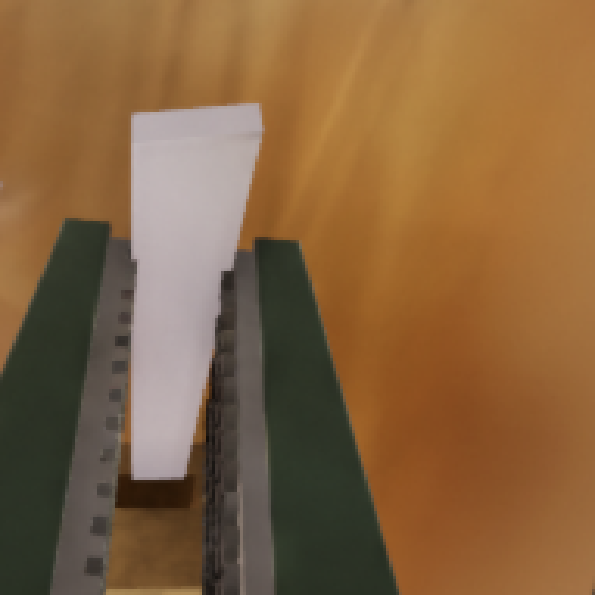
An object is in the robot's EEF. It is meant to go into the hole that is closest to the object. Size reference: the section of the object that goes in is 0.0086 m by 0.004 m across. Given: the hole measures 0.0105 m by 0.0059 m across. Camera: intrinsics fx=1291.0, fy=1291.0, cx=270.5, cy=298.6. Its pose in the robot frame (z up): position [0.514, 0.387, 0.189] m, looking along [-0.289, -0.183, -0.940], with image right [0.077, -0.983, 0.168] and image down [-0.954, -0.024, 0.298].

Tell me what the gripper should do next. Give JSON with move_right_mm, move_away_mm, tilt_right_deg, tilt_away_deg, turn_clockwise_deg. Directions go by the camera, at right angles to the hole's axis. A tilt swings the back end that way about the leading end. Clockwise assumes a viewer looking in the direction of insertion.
{"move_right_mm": 0.1, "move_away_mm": 0.3, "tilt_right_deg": 0, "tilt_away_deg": 11, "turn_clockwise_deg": -2}

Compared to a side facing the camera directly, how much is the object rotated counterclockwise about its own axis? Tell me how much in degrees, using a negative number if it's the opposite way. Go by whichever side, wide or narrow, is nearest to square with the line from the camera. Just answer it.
6

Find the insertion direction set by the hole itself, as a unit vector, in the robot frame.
[-0.93, 0.00, -0.36]

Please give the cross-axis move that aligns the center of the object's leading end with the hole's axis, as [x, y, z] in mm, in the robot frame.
[0.1, -0.1, -0.3]

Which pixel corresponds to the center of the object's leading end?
(157, 466)

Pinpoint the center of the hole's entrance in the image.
(155, 491)

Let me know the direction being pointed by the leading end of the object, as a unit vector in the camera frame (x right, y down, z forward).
[-0.12, 0.66, 0.74]

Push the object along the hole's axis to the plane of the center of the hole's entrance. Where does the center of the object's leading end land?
(154, 493)

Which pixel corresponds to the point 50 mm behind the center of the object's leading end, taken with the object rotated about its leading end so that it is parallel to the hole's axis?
(197, 109)
